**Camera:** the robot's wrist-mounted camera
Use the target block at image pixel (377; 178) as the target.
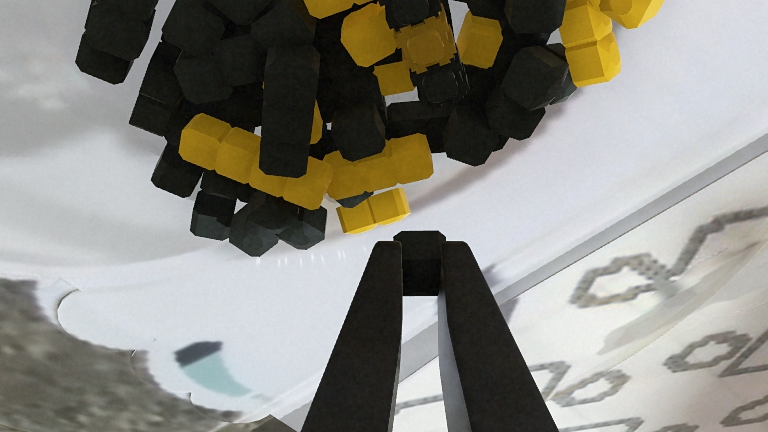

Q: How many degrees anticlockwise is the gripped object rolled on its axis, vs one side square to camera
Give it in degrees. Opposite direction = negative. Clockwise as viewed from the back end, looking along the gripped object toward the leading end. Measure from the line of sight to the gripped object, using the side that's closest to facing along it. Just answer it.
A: -3
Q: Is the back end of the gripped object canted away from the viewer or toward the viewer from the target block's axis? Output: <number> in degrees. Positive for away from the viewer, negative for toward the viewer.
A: 0
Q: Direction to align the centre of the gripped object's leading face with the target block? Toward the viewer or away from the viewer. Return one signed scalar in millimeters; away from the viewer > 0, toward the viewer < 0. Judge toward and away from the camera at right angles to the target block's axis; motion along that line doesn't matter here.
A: 2.1
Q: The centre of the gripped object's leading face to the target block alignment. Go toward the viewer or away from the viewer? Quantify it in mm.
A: Away, 2.1 mm
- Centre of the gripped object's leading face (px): (419, 249)
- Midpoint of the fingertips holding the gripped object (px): (413, 255)
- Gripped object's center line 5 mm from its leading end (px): (420, 271)
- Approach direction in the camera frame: [-0.02, -0.66, 0.75]
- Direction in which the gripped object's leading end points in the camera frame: [0.00, -0.67, 0.74]
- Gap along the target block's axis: 22.1 mm
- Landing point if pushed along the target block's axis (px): (411, 167)
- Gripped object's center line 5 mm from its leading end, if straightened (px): (421, 271)
